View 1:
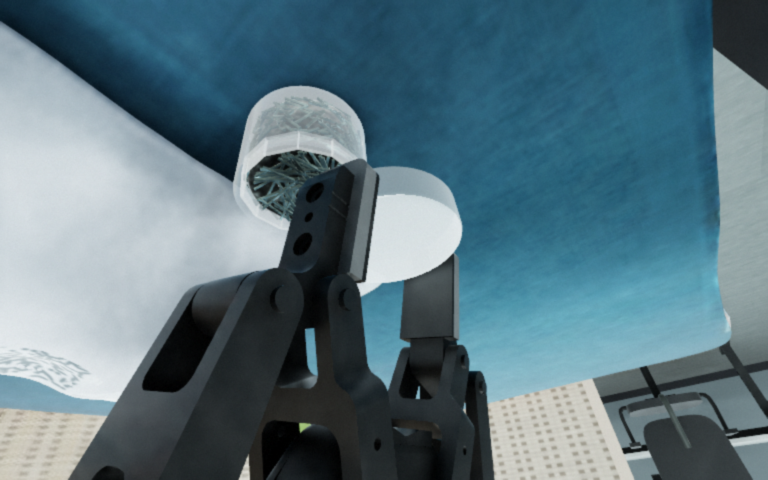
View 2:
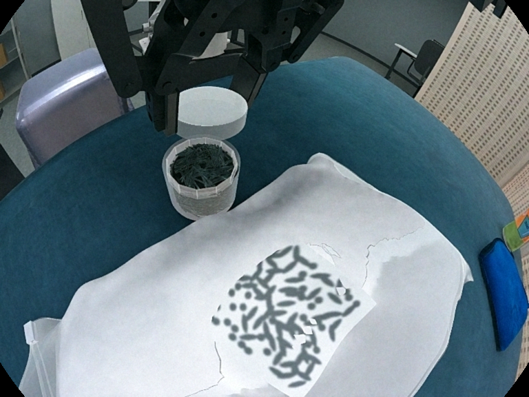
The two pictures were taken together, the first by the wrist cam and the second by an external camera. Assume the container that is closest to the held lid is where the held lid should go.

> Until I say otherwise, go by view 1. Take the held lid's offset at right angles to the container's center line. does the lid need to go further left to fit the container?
yes
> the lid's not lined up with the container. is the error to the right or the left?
to the right
